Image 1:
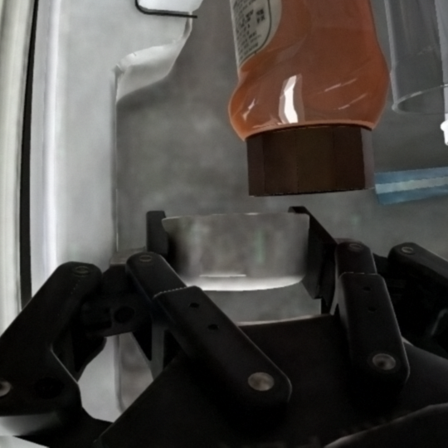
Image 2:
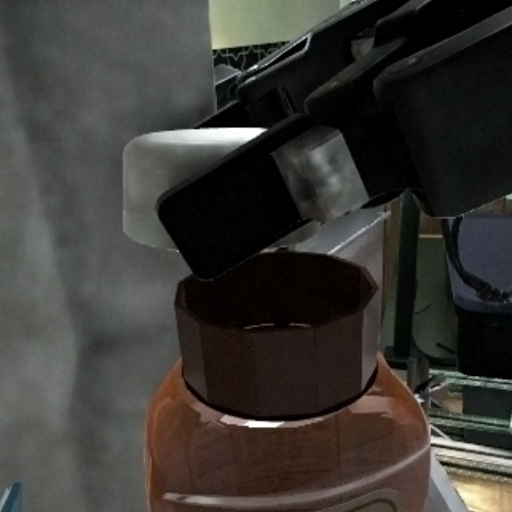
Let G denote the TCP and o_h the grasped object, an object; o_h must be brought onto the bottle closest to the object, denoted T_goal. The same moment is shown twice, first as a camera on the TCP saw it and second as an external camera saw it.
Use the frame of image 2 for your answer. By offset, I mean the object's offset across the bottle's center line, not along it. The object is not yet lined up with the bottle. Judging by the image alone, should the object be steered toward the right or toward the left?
Toward the right
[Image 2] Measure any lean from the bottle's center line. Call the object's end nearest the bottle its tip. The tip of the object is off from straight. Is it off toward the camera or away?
toward
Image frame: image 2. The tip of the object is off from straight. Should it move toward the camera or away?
away
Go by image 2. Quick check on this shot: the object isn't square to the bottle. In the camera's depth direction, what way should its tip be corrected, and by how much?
Away from the camera, 2.7°
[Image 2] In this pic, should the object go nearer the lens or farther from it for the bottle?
Nearer
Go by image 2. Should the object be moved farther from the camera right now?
No
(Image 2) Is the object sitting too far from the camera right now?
Yes
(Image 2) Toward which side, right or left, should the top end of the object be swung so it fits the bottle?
left
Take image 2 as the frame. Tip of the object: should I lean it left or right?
Right.
